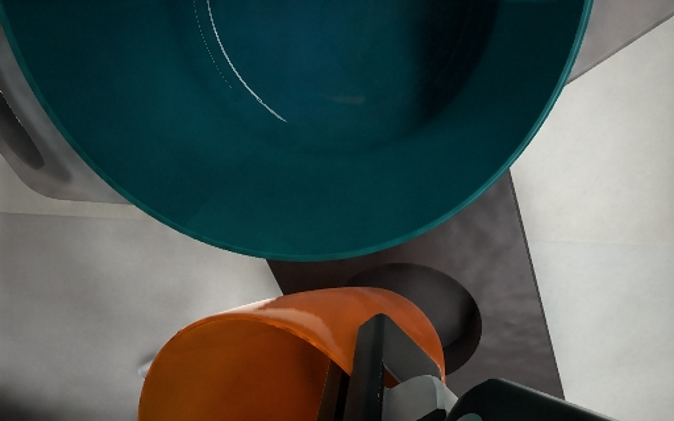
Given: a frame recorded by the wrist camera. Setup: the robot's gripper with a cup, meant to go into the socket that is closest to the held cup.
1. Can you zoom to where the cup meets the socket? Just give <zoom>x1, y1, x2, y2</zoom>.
<zoom>230, 111, 540, 421</zoom>
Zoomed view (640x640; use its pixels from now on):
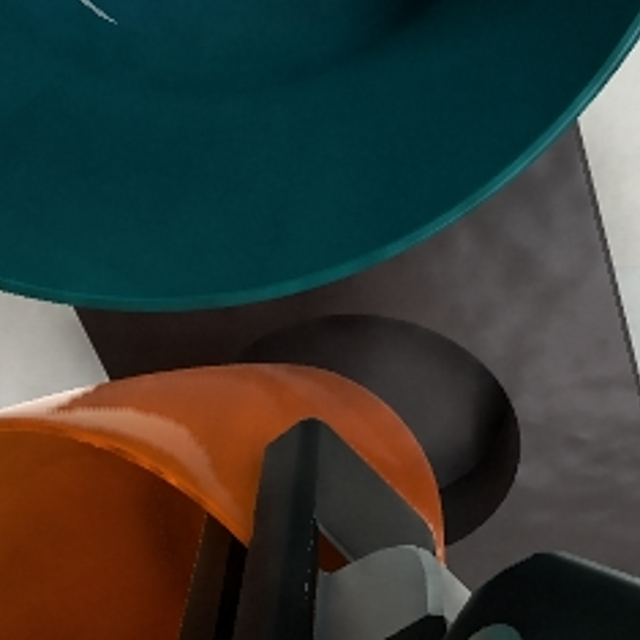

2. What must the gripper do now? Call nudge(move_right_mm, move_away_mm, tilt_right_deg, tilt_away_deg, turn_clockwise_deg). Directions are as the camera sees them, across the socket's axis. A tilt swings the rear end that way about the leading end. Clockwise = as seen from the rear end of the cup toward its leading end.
nudge(9.2, -4.1, 18, 19, 0)
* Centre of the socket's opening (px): (357, 447)
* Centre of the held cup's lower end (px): (305, 499)
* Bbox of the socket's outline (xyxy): [202, 314, 520, 562]
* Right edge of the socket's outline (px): (519, 461)
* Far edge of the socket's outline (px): (348, 561)
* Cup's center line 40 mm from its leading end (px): (208, 598)
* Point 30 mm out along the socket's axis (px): (354, 567)
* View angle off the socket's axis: 40°
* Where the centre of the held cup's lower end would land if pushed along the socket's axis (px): (308, 459)
